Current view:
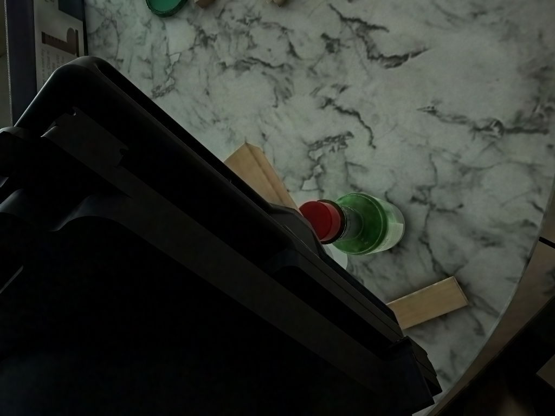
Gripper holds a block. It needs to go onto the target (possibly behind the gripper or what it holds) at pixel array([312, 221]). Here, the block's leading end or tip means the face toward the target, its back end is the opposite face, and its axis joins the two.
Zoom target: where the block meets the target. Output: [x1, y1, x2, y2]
[150, 80, 410, 340]
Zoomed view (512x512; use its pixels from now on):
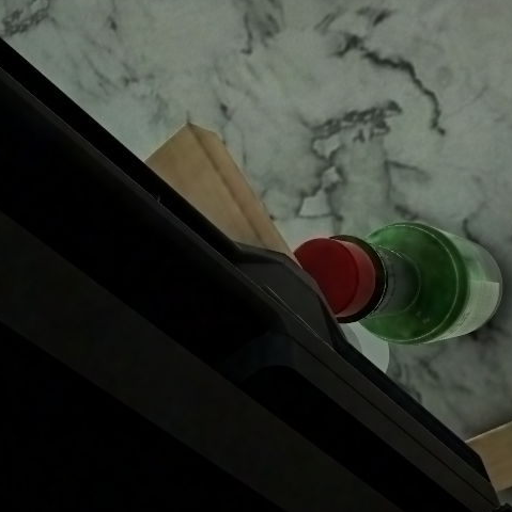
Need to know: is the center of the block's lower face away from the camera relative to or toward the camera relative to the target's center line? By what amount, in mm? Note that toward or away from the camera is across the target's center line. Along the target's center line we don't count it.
7.8 mm away
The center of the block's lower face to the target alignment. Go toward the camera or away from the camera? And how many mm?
7.8 mm toward
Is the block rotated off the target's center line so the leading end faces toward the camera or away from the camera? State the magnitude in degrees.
1° away
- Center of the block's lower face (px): (252, 275)
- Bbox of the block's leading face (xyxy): [151, 132, 372, 429]
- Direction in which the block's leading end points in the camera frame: [0.45, 0.05, 0.89]
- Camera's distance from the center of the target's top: 20.3 cm
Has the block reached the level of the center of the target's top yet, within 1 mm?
No
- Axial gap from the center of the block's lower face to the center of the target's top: 26.0 mm
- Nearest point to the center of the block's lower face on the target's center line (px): (280, 274)
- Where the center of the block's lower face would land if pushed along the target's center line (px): (294, 277)
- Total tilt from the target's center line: 1°
